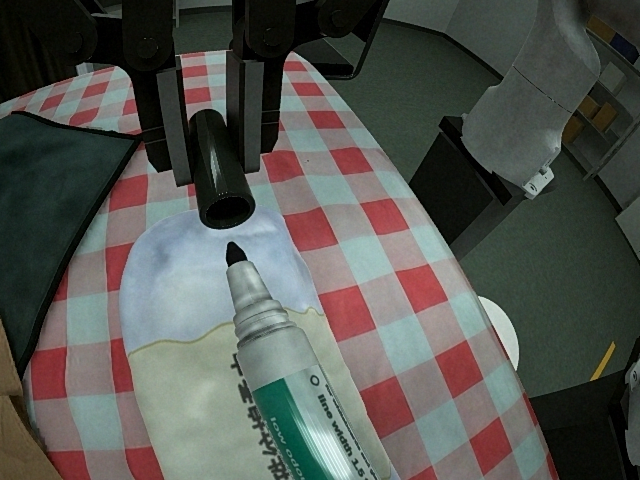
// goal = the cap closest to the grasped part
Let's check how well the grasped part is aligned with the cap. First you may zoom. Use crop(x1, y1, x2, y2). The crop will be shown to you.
crop(140, 160, 340, 360)
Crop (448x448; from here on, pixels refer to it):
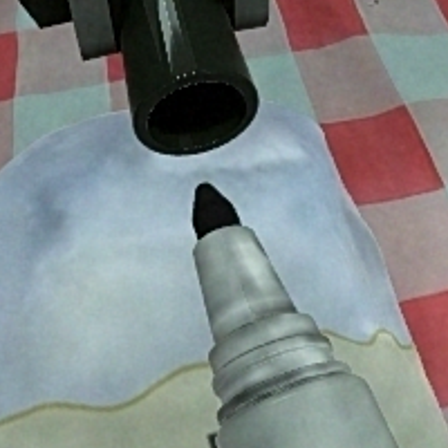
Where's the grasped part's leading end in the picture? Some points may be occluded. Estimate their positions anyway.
(203, 186)
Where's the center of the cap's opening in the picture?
(197, 117)
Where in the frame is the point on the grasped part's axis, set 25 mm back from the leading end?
(283, 393)
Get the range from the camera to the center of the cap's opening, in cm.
8.5 cm
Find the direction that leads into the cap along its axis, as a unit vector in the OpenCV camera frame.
[-0.38, -0.82, 0.43]
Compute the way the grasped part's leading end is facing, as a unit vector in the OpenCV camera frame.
[-0.43, -0.79, 0.43]
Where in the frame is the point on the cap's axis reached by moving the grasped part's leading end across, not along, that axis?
(219, 194)
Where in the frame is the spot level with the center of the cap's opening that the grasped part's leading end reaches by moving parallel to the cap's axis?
(181, 107)
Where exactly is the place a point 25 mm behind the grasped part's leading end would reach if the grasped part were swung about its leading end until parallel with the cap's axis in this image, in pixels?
(271, 398)
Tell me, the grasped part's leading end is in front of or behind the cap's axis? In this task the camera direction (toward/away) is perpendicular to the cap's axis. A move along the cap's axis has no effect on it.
In front
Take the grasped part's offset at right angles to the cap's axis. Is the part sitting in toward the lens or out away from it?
in
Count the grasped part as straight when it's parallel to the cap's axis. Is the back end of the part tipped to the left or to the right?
right
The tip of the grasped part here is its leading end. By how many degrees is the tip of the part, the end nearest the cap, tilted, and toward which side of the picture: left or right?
3° to the left
